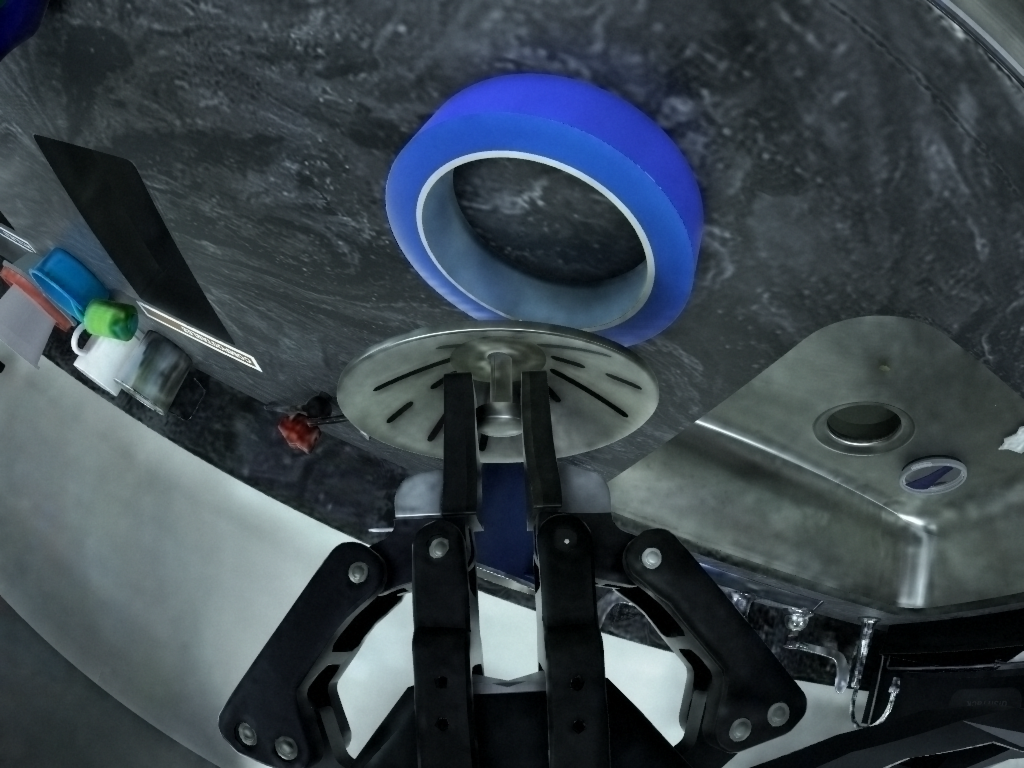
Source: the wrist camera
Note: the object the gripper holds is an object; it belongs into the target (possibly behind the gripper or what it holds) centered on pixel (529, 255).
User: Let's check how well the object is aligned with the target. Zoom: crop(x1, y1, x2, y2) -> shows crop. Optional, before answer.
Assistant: crop(330, 30, 720, 420)
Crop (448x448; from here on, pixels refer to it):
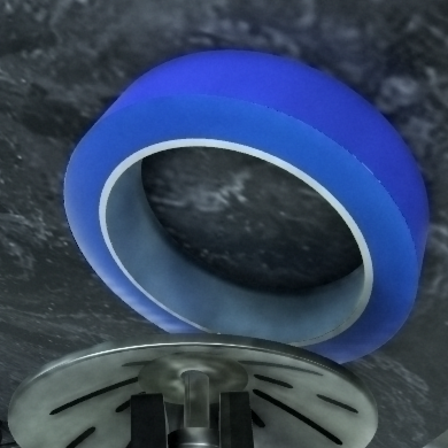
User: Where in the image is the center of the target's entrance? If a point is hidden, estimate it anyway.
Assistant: (229, 258)
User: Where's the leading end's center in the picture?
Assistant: (192, 374)
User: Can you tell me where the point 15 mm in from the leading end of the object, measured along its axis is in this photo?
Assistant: (192, 430)
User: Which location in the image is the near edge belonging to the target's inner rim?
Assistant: (272, 162)
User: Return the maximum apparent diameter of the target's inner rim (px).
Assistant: 273 px
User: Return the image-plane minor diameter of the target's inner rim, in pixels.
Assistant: 177 px
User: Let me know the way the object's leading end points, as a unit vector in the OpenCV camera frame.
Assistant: [-0.02, -0.90, 0.44]
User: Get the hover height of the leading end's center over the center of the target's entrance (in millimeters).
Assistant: 38.7 mm
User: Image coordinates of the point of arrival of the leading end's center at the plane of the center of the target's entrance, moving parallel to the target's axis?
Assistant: (241, 262)
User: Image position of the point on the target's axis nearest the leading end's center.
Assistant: (178, 369)
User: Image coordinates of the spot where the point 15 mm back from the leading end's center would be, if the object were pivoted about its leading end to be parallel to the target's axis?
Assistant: (169, 426)
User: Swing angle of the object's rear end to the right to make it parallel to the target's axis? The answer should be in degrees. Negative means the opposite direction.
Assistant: -20
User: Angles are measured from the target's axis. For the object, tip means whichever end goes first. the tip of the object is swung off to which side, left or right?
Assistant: left
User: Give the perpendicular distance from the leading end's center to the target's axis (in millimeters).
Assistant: 3.6 mm
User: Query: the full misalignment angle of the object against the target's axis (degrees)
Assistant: 21 deg
